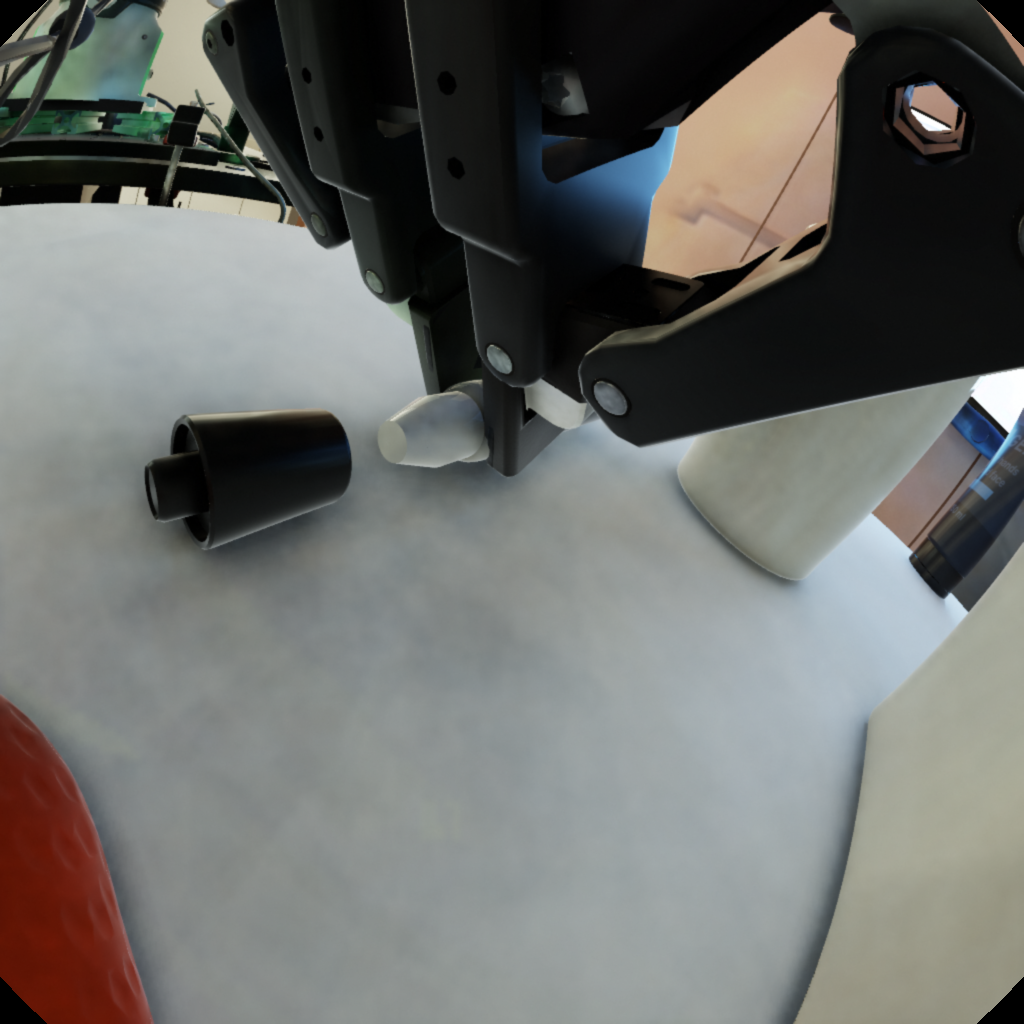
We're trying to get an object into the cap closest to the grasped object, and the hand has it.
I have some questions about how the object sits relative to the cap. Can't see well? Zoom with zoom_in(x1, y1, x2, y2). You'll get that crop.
zoom_in(270, 310, 540, 580)
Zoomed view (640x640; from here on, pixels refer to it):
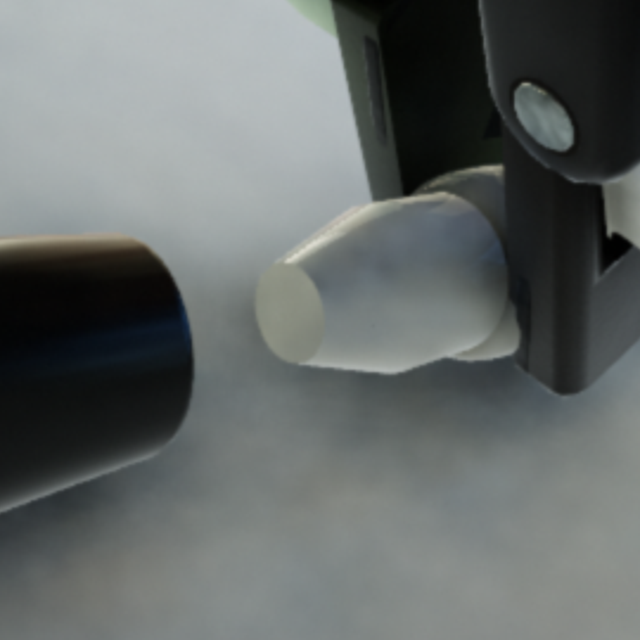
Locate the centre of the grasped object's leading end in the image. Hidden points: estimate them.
(288, 313)
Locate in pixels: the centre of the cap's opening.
(130, 345)
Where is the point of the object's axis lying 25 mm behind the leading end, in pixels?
(487, 261)
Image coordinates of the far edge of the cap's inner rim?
(79, 354)
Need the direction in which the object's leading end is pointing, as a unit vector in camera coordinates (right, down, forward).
[-0.55, 0.30, -0.78]
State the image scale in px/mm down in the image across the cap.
14.5
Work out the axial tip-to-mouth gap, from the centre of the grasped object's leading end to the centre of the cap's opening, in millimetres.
14.5 mm
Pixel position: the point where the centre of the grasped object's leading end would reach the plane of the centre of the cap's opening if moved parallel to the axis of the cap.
(131, 340)
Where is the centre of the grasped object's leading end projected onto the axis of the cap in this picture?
(286, 317)
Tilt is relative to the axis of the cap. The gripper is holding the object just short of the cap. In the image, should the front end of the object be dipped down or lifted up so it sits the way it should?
up
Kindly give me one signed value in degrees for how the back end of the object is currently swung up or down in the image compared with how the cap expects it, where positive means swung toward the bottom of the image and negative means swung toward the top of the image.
-5°
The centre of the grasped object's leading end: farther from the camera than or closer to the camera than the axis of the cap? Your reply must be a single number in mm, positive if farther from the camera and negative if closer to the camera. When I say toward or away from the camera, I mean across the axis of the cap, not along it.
-0.3
